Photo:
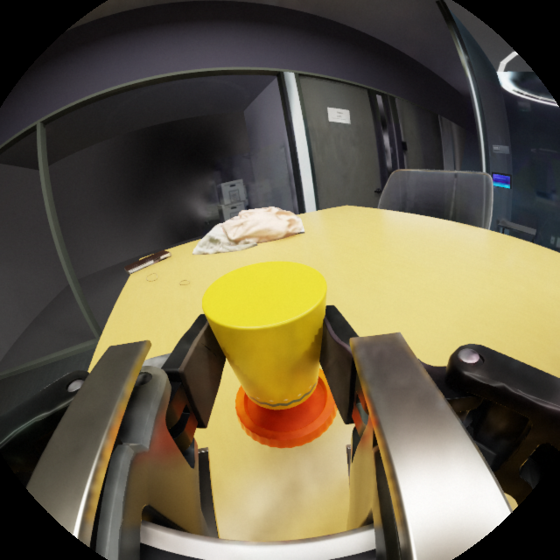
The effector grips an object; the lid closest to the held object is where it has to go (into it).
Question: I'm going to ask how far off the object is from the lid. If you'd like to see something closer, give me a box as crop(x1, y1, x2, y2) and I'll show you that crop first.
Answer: crop(210, 250, 430, 470)
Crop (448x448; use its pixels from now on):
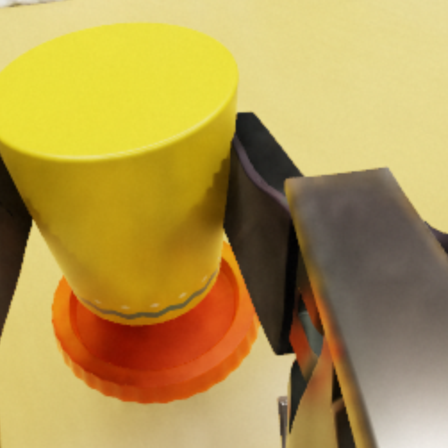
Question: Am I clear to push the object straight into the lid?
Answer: Not yet. Tilt the object's top 4° to the far side, pivoting on its lower end. Shift the object 5 mm to the near side. Then guide it straight in.
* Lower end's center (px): [143, 261]
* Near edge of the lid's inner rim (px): [170, 367]
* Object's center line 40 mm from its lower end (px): [115, 119]
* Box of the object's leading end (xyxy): [68, 207, 220, 326]
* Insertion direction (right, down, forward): [0.15, 0.90, 0.41]
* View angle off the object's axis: 38°
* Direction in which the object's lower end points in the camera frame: [0.12, 0.88, 0.47]
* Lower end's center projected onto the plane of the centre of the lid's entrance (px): [148, 281]
